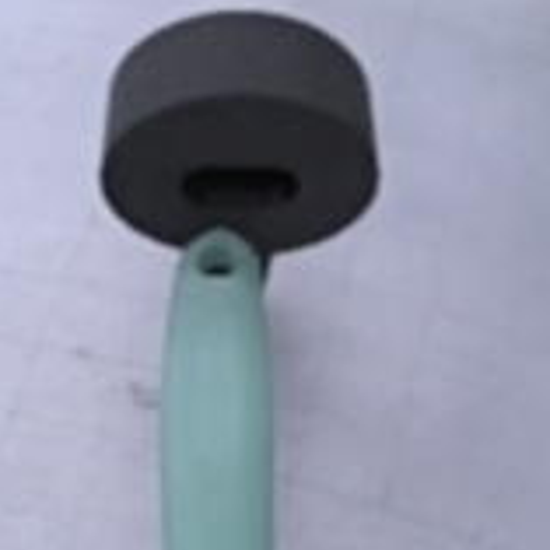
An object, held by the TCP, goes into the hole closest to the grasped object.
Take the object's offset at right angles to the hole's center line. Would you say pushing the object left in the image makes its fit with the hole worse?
Yes
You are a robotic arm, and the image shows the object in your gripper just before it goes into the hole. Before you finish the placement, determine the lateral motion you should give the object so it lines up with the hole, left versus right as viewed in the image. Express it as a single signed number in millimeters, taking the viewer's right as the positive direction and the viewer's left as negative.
+3.5 mm
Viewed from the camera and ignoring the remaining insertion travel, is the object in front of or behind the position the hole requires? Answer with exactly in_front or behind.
behind
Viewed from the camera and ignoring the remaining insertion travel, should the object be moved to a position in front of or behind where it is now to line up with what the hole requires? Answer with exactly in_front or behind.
in_front
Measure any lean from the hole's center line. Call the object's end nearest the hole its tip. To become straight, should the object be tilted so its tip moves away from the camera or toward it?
It should be tilted so its tip moves toward the camera.
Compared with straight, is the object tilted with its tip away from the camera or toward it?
It's tilted with its tip away from the camera.
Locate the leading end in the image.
(219, 238)
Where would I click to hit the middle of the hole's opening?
(239, 187)
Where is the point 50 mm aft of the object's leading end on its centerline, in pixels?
(220, 492)
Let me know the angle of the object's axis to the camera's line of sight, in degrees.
49°
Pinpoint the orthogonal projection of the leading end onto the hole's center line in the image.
(239, 205)
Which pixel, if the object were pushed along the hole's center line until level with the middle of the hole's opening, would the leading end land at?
(219, 220)
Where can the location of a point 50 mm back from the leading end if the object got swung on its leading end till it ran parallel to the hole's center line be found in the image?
(218, 504)
